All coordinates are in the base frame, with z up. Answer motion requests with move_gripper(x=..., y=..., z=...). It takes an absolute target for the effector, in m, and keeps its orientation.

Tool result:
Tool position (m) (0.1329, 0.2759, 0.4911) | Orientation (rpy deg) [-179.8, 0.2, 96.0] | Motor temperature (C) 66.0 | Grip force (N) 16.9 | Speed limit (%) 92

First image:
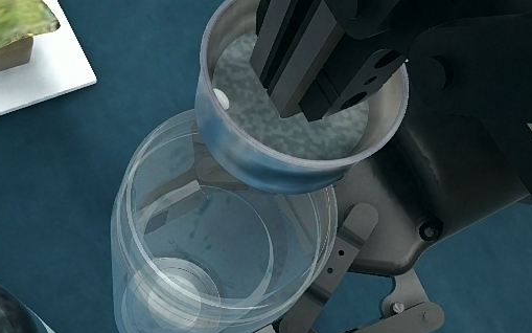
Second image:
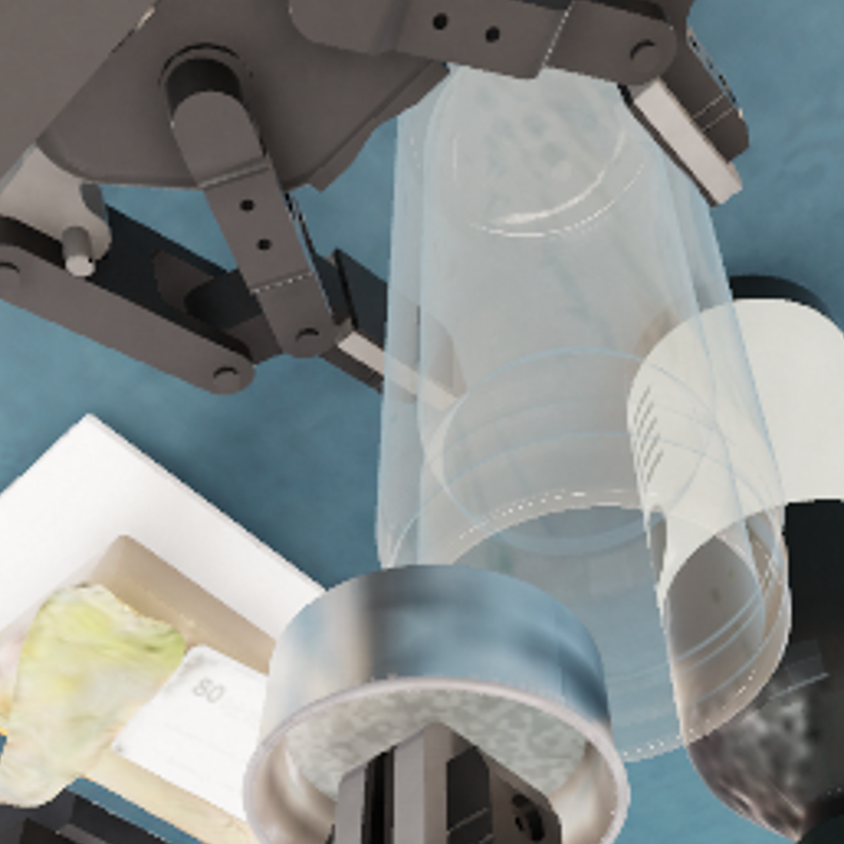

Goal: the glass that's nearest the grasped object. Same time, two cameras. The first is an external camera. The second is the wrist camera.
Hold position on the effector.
move_gripper(x=0.1329, y=0.2759, z=0.4911)
